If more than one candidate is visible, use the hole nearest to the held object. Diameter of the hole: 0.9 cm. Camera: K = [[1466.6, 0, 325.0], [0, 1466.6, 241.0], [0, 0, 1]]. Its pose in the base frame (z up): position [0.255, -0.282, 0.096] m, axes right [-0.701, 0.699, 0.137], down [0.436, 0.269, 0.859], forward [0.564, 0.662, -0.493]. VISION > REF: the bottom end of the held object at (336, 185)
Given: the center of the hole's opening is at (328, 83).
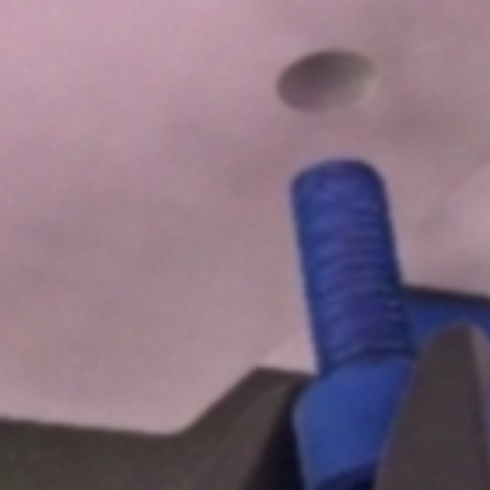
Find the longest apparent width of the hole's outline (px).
101
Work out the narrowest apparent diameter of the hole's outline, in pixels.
59
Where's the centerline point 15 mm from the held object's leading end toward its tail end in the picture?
(364, 337)
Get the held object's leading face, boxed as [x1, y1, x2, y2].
[289, 158, 383, 210]
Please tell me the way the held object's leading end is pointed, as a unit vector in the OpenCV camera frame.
[-0.15, -0.85, 0.50]
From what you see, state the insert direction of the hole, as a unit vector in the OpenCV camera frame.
[-0.14, -0.86, 0.49]
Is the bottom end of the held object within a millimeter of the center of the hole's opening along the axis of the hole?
No
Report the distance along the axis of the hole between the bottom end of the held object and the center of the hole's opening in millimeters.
9 mm
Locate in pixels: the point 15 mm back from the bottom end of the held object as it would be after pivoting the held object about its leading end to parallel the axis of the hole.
(362, 338)
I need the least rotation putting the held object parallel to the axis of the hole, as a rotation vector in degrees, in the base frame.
[0, 1, 0]
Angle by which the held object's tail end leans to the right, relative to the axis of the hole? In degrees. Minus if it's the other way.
1
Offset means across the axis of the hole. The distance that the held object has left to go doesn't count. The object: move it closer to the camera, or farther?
Closer
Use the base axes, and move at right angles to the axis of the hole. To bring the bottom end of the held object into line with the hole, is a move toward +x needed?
No
